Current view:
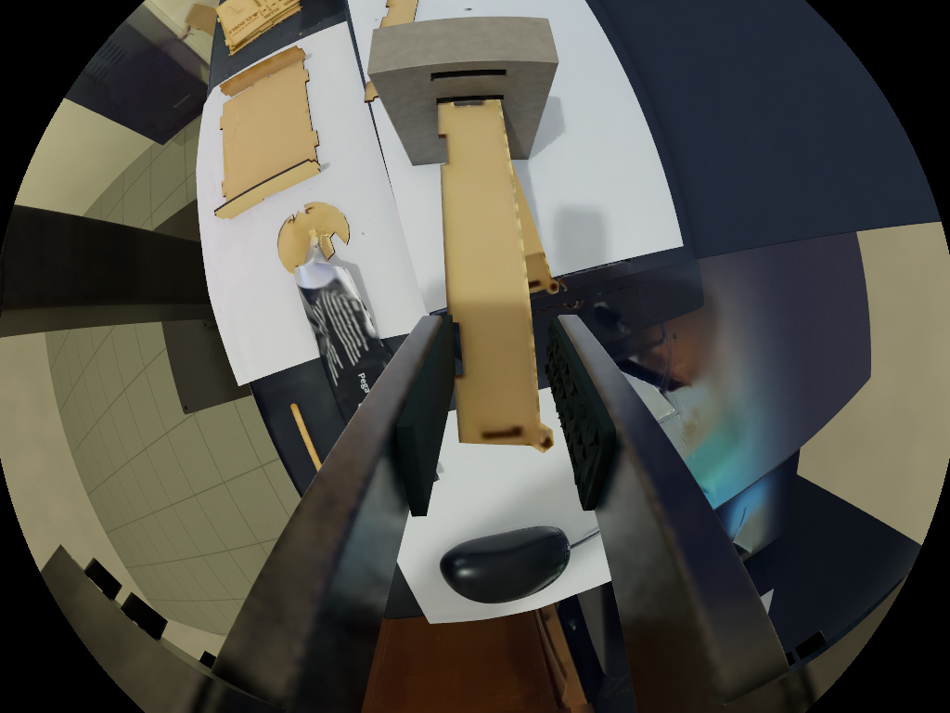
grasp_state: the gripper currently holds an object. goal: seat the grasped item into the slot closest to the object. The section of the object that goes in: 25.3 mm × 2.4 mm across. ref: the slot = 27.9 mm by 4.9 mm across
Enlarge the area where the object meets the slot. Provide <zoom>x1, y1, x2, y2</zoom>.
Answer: <zoom>350, 50, 600, 300</zoom>
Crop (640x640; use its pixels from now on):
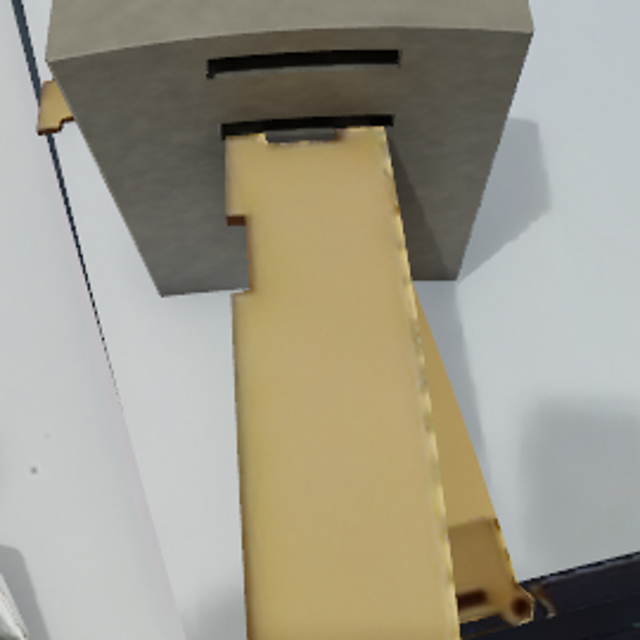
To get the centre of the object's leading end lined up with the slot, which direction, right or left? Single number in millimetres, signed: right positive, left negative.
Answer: 0.3
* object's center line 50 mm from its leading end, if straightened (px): (320, 413)
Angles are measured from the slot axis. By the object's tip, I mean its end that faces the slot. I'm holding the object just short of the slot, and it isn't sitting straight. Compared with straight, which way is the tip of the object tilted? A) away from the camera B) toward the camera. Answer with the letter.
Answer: A
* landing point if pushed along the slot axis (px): (304, 127)
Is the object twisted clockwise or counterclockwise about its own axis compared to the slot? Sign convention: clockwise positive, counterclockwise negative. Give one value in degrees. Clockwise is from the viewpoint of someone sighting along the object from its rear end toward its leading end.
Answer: -0.2
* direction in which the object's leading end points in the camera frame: [-0.07, -0.99, 0.09]
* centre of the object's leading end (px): (305, 134)
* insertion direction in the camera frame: [-0.05, -0.99, -0.12]
